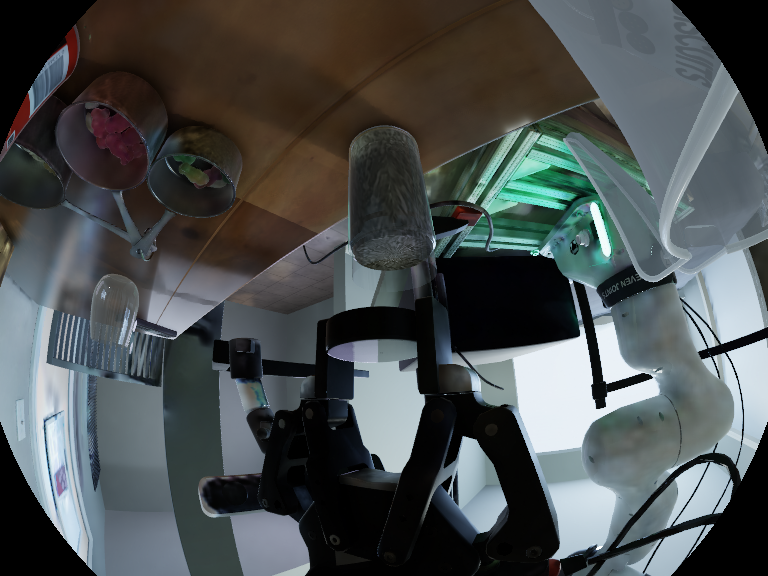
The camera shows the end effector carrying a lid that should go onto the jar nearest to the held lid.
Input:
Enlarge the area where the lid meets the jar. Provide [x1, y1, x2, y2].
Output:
[280, 180, 500, 400]
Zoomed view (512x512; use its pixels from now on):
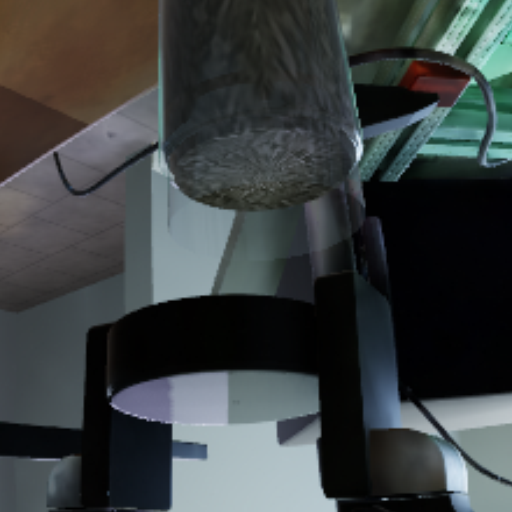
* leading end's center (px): (226, 339)
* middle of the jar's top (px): (263, 174)
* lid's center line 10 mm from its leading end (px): (228, 389)
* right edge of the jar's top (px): (351, 168)
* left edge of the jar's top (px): (173, 180)
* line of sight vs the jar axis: 62.6°
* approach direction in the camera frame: [-0.06, -0.93, 0.35]
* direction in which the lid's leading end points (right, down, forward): [-0.04, -0.89, 0.45]
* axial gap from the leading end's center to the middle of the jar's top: 35 mm
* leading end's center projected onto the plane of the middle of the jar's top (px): (217, 175)
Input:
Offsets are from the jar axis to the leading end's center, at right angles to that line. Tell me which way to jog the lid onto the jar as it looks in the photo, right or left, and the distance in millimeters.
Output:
Right, 10 millimeters
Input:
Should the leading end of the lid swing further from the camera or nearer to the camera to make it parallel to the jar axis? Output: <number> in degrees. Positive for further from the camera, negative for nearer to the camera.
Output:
-5.8
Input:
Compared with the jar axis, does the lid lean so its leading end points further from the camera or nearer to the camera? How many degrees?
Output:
5.8° further
